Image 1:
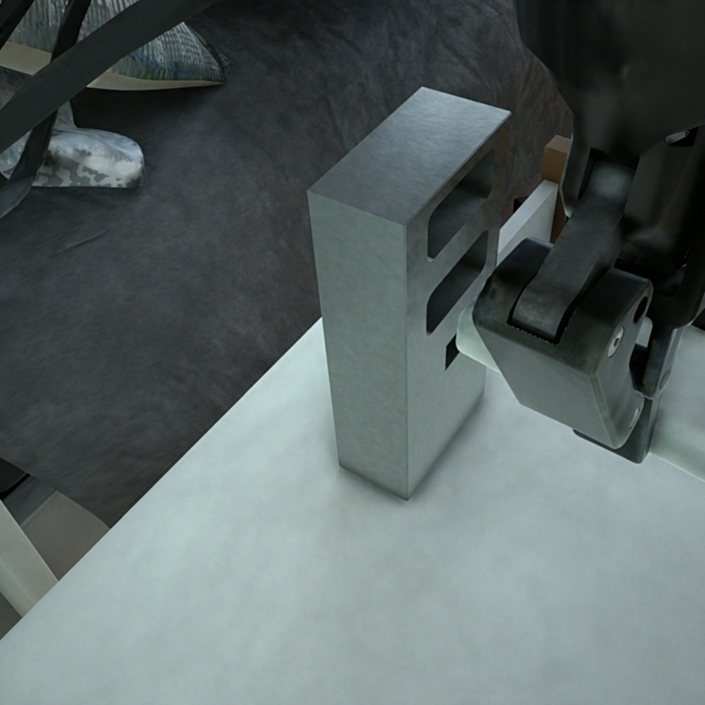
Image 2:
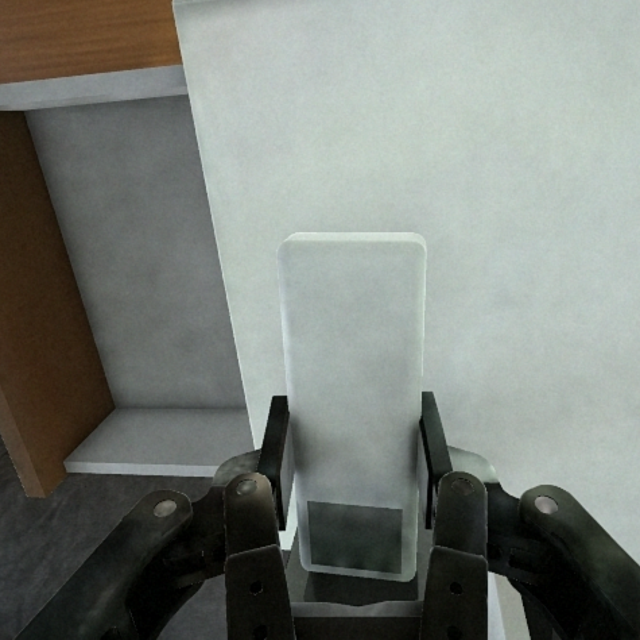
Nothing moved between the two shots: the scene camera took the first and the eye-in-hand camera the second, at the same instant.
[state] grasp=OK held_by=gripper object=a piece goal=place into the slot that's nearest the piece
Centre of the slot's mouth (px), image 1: (458, 281)
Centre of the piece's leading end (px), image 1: (486, 296)
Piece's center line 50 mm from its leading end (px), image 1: (626, 365)
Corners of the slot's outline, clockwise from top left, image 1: (489, 224), (485, 266), (426, 340), (426, 298)
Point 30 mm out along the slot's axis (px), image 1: (540, 313)
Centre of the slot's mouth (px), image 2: (361, 585)
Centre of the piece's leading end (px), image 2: (359, 560)
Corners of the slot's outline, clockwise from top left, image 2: (311, 561), (418, 565), (418, 612), (301, 606)
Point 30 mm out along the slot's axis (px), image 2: (353, 525)
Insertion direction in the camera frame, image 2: [0.11, 0.92, 0.38]
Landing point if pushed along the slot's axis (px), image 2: (361, 581)
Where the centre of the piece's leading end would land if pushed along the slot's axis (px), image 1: (457, 285)
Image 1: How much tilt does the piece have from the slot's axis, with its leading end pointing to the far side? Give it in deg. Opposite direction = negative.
1
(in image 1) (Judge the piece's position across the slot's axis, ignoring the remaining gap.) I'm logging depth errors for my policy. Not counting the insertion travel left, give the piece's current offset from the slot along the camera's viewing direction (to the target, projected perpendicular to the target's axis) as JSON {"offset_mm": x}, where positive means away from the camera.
{"offset_mm": 1}
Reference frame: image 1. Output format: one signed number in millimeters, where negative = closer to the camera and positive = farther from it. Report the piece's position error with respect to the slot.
1
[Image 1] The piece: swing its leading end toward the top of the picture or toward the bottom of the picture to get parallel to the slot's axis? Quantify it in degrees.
Down, 5°
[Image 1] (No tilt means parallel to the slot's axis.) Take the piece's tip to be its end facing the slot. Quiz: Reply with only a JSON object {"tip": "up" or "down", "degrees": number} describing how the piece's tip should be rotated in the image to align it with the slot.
{"tip": "down", "degrees": 5}
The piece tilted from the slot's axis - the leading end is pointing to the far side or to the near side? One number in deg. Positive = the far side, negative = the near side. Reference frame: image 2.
-1
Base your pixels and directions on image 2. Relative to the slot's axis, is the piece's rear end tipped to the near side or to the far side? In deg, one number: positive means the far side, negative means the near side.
1
